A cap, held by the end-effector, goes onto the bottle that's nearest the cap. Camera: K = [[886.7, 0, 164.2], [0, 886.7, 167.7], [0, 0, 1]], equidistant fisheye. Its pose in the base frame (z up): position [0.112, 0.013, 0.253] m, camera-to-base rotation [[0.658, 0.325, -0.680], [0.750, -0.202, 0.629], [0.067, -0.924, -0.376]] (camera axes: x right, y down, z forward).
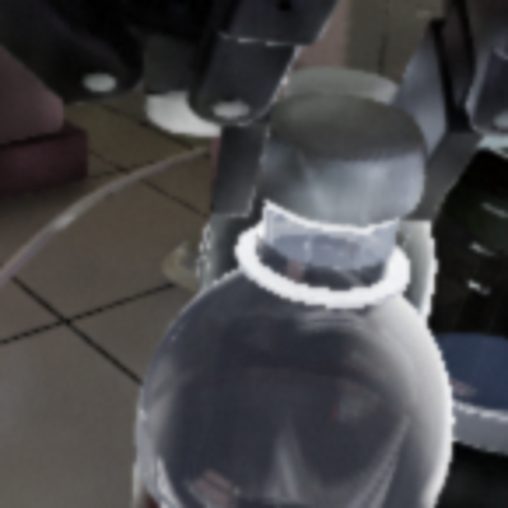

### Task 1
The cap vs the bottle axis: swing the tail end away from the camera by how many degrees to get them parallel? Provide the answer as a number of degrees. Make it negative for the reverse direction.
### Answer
+6
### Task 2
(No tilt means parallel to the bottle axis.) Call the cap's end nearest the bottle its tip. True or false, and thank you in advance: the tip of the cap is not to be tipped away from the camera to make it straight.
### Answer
True
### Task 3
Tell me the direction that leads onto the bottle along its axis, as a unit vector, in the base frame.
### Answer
[0.00, 0.00, -1.00]
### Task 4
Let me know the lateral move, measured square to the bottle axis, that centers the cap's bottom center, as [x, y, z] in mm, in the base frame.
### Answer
[-0.4, 0.4, 0.0]
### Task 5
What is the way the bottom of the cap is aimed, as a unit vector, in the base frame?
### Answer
[-0.05, 0.09, -0.99]
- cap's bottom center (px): [335, 182]
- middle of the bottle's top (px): [332, 202]
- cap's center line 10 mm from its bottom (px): [343, 130]
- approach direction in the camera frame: [-0.07, 0.92, 0.38]
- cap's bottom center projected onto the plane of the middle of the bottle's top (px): [332, 203]
